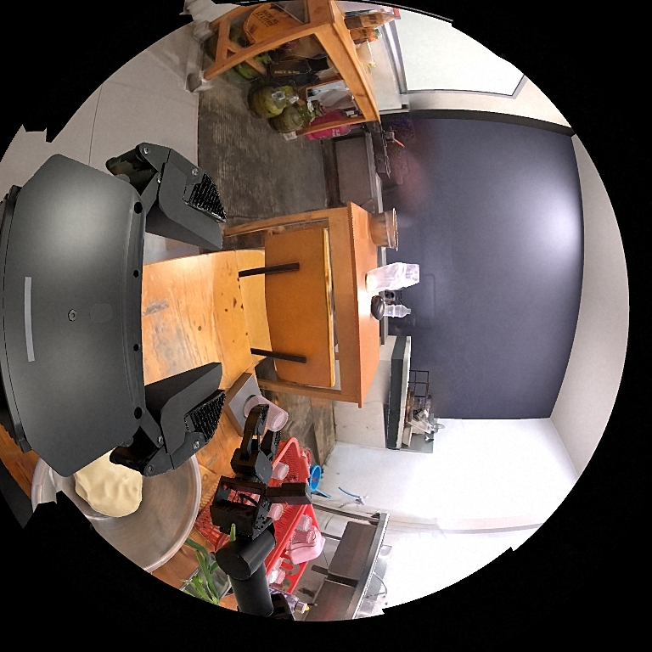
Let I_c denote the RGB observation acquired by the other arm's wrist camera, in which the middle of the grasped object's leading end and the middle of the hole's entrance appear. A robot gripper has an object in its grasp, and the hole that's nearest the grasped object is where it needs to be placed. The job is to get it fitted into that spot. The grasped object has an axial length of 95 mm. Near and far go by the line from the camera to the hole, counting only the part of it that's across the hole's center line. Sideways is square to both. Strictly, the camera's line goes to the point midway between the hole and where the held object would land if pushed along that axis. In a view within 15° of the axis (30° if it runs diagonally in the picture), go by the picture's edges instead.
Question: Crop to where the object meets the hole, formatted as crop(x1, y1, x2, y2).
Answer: crop(210, 360, 310, 460)
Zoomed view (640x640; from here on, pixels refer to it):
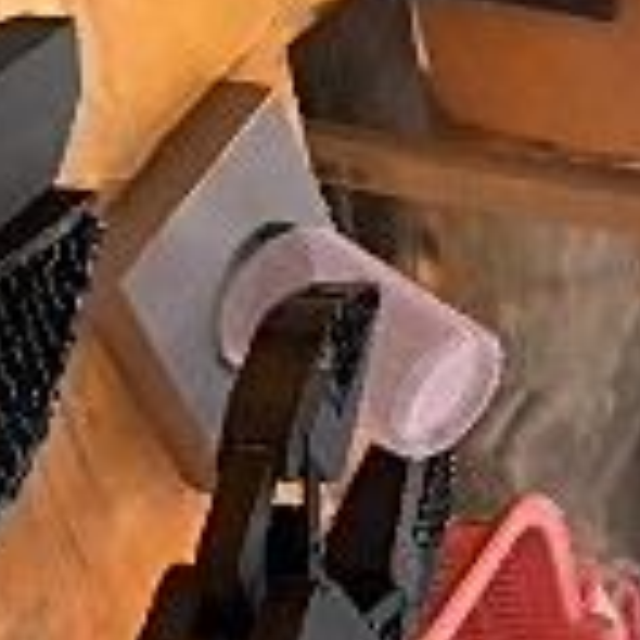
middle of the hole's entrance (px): [263, 300]
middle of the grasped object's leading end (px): [284, 296]
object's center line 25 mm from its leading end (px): [326, 322]
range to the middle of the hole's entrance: 64.3 cm
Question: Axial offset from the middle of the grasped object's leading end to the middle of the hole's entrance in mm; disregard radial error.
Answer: Unclear from this far: about 0 to 51 mm. A closer look would settle it.
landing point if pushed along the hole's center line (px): [257, 290]
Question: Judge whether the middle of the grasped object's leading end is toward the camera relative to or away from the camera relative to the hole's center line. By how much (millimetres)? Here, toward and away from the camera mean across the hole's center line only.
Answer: Hard to tell from this view: somewhere between 17.0 mm toward and 1.0 mm toward. I'd look again from closer, or from another side.
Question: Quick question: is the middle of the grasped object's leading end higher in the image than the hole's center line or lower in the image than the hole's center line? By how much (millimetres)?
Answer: 3.5 mm higher
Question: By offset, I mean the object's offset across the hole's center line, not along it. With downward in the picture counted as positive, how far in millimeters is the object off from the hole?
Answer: -3.5 mm
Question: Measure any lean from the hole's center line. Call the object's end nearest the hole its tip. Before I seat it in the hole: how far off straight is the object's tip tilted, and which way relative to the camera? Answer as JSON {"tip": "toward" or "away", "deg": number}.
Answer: {"tip": "away", "deg": 10}
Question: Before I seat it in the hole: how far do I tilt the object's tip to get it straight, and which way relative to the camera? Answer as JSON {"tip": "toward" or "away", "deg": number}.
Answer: {"tip": "toward", "deg": 10}
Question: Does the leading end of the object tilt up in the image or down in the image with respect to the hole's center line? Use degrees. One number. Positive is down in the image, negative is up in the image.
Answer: -14
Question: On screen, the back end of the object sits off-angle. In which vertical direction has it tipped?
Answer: Down
